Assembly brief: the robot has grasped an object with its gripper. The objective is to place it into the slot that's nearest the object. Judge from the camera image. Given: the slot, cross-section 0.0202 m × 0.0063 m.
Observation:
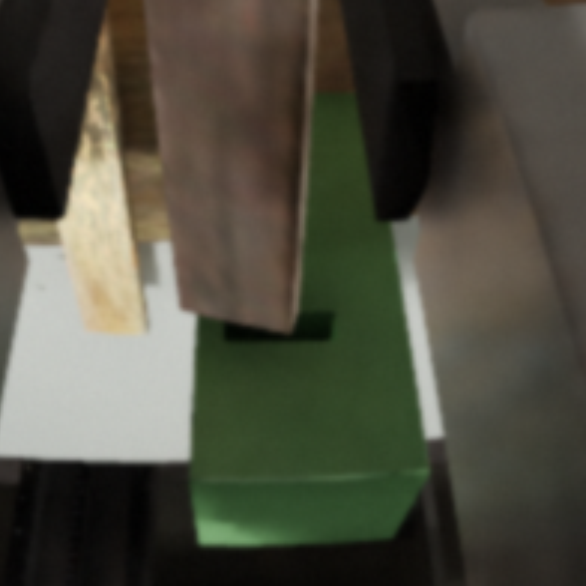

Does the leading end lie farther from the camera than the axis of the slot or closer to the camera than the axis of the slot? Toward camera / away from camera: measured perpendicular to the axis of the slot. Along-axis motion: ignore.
Closer

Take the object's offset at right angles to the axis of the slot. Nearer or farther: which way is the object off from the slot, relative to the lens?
Nearer

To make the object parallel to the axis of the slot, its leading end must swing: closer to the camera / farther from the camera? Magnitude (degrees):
Closer, 1°

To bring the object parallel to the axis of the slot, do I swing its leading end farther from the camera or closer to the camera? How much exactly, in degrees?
Closer, 1°

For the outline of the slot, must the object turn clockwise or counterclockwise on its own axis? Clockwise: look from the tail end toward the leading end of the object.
Counterclockwise

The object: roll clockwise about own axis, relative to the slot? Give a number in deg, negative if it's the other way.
15

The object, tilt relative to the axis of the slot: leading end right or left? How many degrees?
Right, 1°

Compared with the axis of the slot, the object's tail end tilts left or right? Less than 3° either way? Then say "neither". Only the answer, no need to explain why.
neither
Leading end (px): (238, 310)
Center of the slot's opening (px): (280, 327)
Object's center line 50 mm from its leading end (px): (232, 108)
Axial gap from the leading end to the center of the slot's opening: 10 mm
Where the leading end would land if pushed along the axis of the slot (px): (238, 338)
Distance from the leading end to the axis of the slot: 8 mm
